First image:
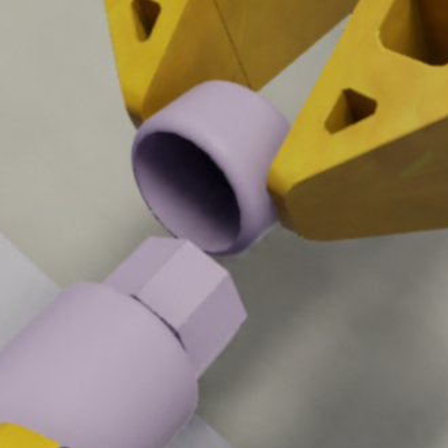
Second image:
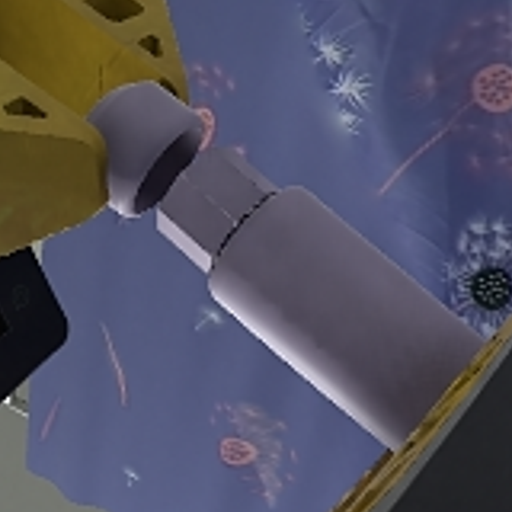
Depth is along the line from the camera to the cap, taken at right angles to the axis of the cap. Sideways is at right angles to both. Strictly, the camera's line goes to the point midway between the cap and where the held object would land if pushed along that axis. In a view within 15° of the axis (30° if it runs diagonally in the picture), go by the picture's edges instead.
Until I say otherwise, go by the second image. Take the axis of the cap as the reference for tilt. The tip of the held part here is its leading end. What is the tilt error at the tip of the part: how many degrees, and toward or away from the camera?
5° away from the camera

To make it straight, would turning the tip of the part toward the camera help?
Yes

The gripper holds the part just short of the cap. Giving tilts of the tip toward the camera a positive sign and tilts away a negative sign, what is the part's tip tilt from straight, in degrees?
-5°

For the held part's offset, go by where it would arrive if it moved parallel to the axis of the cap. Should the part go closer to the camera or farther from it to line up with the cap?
Farther

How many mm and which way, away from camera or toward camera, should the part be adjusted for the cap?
10.0 mm away from the camera.

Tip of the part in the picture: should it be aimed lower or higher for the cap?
lower
